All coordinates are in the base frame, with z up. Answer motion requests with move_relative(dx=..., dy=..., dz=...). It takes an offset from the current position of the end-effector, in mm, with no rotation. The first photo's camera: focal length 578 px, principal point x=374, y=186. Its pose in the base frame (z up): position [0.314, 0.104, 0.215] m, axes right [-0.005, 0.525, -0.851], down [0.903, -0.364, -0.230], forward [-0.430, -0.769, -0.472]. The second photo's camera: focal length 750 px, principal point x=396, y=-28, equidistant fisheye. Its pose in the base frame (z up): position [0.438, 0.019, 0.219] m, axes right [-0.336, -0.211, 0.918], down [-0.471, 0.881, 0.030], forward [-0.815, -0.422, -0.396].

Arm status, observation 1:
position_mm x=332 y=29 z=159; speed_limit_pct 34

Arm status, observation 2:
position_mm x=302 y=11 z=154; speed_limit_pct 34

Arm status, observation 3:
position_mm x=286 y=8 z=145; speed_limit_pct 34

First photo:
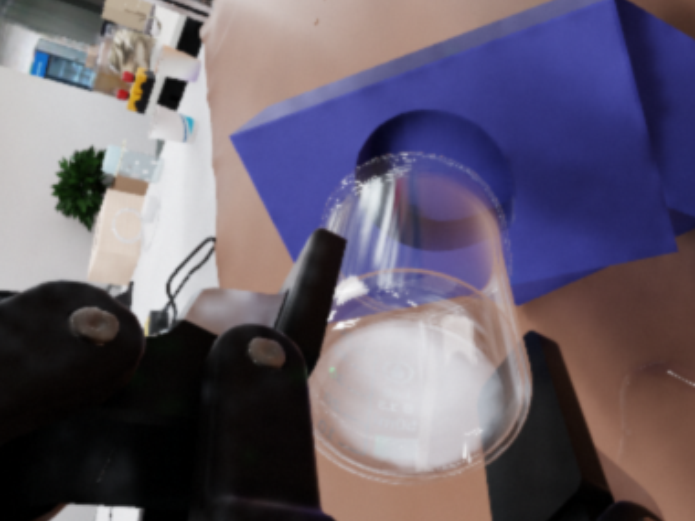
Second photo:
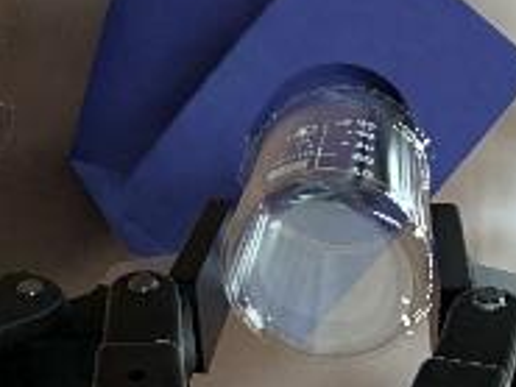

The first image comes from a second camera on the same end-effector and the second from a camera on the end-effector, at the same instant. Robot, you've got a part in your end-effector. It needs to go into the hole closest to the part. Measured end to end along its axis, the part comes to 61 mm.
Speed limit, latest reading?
34%
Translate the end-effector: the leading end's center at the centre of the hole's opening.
move_relative(dx=-25, dy=-14, dz=-17)
